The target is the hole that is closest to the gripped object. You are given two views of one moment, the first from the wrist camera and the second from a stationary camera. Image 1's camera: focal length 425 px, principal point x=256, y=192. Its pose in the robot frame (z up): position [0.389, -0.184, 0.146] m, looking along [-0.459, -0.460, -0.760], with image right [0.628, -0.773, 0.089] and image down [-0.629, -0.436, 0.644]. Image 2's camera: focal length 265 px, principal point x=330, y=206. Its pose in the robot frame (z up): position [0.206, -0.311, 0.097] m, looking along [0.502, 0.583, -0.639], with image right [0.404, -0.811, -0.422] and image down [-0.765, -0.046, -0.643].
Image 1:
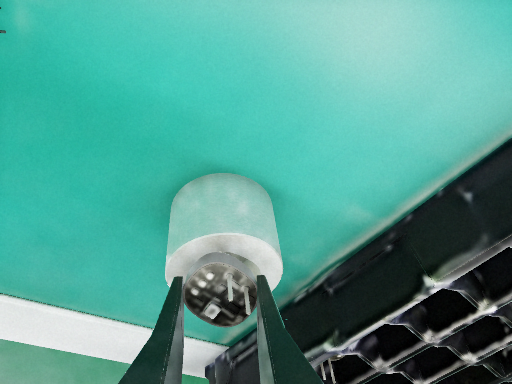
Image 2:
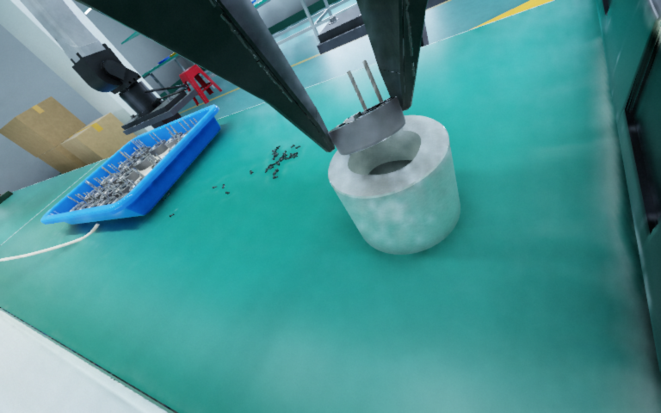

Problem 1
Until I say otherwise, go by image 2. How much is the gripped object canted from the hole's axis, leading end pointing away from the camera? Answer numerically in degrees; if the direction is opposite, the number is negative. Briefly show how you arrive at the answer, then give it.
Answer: If it were straight, the gripped object would be seen about 59° from end-on
It's seen about 81° from end-on
Its tail end leans 81 - 59 = 22° farther from the camera, so its leading end points closer to the camera
Answer: -22
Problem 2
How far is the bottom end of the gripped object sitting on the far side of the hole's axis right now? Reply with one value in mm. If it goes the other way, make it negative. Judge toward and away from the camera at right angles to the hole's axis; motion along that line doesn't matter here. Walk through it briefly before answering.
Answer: Image 2: leading end at x=372, y=140, hole at x=382, y=151
Image 1: leading end at x=221, y=281, hole at x=224, y=275
Let g be the gap along the axis, d the offset away from image 2's camera, and s the offset to the right in image 2
s ≈ -1.9 mm
In image 2 it looks 5.5 mm out along the axis: 0.82 g + 0.57 d + 0.01 s = 5.5
In image 1 it looks 2.3 mm out along the axis: 0.78 g - 0.62 d + 0.08 s = 2.3
Solving: g = 5.1 mm, d = 2.4 mm
Answer: 2.4
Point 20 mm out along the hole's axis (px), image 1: x=226, y=318
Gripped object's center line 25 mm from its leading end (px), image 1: x=221, y=319
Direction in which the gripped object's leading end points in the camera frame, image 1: [-0.09, -0.30, 0.95]
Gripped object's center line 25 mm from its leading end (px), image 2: x=343, y=75
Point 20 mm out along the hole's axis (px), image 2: x=364, y=105
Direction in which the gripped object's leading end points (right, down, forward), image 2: [0.46, 0.84, 0.30]
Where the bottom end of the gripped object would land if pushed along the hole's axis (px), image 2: x=376, y=150
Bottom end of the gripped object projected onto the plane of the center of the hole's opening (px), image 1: x=220, y=271
